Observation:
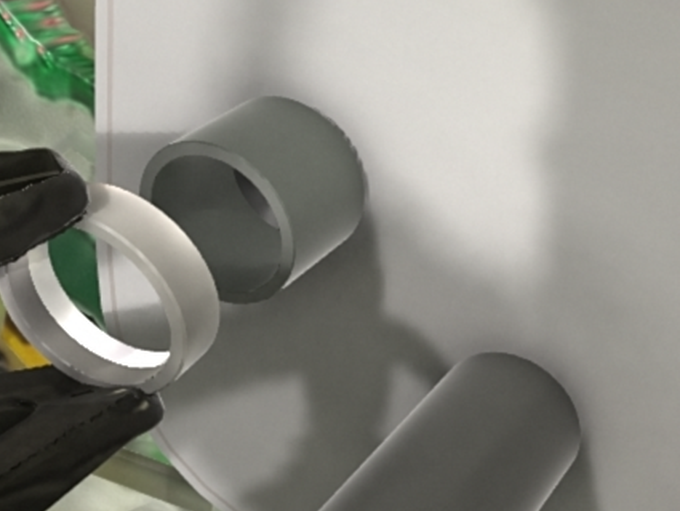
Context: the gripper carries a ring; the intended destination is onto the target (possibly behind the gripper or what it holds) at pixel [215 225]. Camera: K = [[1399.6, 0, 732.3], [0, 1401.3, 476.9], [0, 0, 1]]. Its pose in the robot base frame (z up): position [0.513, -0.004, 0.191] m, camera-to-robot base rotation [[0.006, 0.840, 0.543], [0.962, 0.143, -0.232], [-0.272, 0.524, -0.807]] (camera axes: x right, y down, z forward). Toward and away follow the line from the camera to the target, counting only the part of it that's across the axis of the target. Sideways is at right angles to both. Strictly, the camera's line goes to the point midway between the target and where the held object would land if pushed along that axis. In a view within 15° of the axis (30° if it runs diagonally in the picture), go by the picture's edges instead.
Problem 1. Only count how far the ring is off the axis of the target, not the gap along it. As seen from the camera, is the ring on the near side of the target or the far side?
near
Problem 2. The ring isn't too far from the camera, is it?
No, it isn't.
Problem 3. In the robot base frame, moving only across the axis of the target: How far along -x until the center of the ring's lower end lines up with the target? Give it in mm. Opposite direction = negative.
-7.1
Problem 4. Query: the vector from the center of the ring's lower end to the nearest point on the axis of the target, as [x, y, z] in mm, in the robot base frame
[7.1, -9.7, 0.0]
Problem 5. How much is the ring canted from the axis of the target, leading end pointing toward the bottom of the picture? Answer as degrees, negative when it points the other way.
-3
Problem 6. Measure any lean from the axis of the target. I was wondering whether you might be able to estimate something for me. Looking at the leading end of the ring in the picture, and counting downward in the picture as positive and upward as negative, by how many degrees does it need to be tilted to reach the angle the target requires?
+3°
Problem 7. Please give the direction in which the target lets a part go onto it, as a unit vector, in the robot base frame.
[0.00, 0.00, -1.00]
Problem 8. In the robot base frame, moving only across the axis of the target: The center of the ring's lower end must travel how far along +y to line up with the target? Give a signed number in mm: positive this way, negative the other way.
-9.7
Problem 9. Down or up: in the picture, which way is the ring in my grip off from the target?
up
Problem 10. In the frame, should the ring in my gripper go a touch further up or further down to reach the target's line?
down
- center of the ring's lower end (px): (127, 276)
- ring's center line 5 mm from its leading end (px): (102, 295)
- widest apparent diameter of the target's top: 186 px
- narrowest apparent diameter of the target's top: 130 px
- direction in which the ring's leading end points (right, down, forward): [0.27, -0.58, 0.77]
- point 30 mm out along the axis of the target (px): (86, 311)
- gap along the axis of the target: 32.0 mm
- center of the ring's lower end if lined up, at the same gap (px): (76, 318)
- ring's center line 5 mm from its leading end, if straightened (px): (102, 293)
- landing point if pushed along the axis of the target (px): (263, 186)
